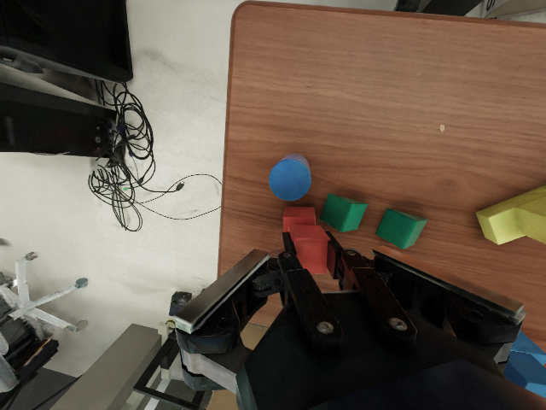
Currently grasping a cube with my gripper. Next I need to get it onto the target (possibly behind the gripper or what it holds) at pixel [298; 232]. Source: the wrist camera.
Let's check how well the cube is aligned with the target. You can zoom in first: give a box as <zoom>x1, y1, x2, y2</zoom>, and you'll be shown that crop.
<zoom>240, 200, 340, 300</zoom>
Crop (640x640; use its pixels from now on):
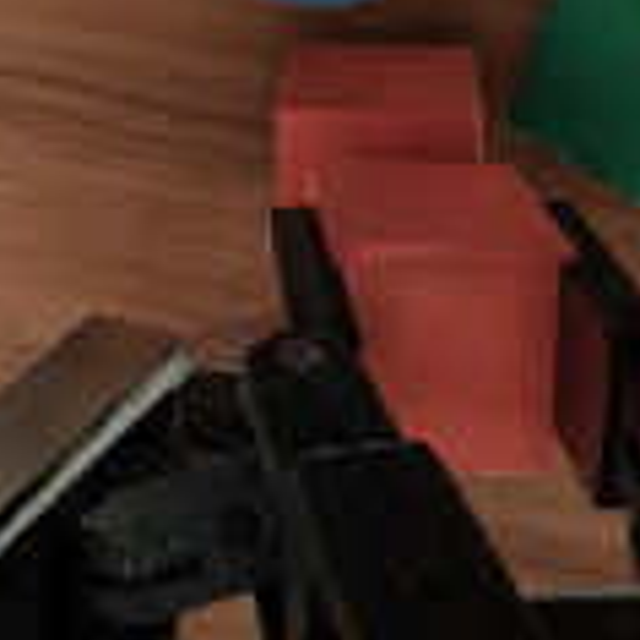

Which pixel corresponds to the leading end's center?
(401, 260)

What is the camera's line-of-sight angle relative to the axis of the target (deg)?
25 degrees

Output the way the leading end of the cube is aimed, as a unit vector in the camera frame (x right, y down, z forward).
[-0.03, -0.23, 0.97]

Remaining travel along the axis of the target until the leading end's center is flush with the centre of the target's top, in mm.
5.9 mm

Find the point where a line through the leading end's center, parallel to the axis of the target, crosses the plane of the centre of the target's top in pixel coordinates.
(402, 241)

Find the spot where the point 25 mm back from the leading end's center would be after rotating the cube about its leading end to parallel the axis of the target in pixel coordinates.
(400, 357)

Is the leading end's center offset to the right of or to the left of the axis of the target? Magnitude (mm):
right, 4.0 mm

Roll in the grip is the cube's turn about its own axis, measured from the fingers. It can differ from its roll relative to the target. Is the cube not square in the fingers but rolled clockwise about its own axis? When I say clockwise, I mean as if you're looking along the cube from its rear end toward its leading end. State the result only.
yes

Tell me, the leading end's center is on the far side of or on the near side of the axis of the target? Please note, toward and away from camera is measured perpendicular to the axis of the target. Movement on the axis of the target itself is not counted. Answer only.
far side

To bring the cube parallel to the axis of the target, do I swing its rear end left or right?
left

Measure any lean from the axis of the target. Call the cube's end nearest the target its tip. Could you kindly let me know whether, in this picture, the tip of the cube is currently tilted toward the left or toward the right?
The tip is tilted toward the left.

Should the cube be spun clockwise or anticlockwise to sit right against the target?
anticlockwise

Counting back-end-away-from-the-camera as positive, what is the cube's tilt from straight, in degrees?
-5 degrees

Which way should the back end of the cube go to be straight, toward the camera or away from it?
Away from the camera, by 5°.

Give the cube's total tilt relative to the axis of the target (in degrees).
11 degrees
